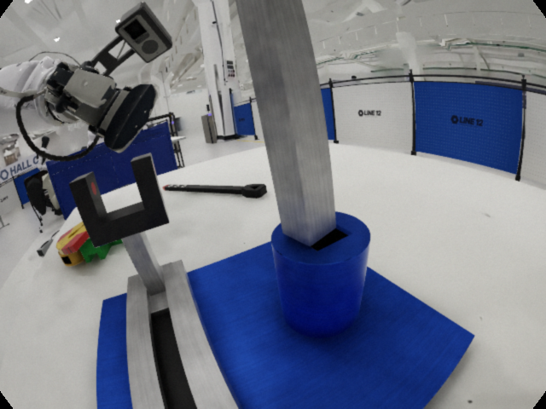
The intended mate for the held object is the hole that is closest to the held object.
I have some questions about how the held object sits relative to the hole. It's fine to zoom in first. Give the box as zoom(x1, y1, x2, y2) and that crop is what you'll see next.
zoom(230, 90, 400, 260)
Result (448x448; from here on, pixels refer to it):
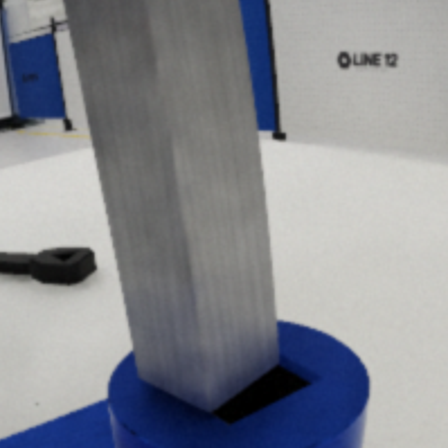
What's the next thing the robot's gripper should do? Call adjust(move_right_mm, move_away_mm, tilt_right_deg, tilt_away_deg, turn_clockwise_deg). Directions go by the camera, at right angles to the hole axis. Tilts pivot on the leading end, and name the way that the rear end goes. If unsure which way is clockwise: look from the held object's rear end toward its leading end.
adjust(3.9, 0.9, 4, 1, 9)
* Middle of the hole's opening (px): (238, 375)
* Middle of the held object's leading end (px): (209, 372)
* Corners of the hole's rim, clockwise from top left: (162, 373), (245, 338), (316, 377), (229, 422)
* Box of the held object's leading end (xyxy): [136, 336, 282, 417]
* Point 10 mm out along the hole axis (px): (236, 309)
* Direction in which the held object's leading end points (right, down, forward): [0.19, 0.89, 0.41]
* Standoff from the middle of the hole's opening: 0.0012 m
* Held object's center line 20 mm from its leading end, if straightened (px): (200, 229)
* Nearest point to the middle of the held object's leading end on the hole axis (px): (238, 368)
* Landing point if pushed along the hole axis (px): (209, 380)
